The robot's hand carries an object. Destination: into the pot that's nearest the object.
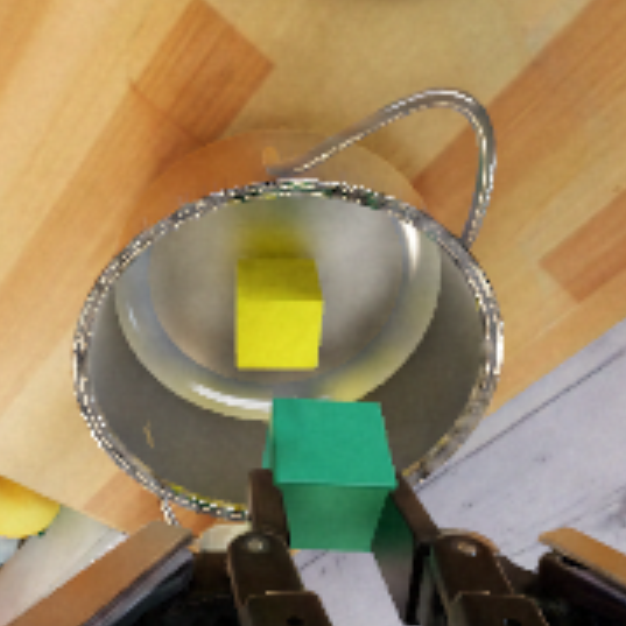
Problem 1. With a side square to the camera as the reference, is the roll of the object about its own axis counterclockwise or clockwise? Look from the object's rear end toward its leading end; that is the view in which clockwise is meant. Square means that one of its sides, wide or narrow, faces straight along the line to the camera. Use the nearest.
Clockwise
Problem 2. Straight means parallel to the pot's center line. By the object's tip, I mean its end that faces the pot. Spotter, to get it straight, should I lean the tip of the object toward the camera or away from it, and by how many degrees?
Away from the camera, 4°
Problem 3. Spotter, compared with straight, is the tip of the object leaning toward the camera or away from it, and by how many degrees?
Toward the camera, 4°
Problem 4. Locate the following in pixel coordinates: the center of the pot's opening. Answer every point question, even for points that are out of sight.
[285, 387]
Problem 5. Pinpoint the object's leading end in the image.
[317, 434]
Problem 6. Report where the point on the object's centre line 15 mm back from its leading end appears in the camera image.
[322, 476]
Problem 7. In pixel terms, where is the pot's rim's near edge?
[258, 199]
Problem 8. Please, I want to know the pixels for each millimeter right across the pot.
3.2
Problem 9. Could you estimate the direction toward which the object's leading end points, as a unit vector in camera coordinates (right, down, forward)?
[0.00, -0.71, 0.71]
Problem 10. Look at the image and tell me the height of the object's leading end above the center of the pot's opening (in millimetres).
21
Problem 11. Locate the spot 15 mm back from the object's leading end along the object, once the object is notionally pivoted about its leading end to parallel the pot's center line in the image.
[323, 473]
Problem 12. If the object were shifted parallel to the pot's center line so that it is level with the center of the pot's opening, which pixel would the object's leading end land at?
[310, 387]
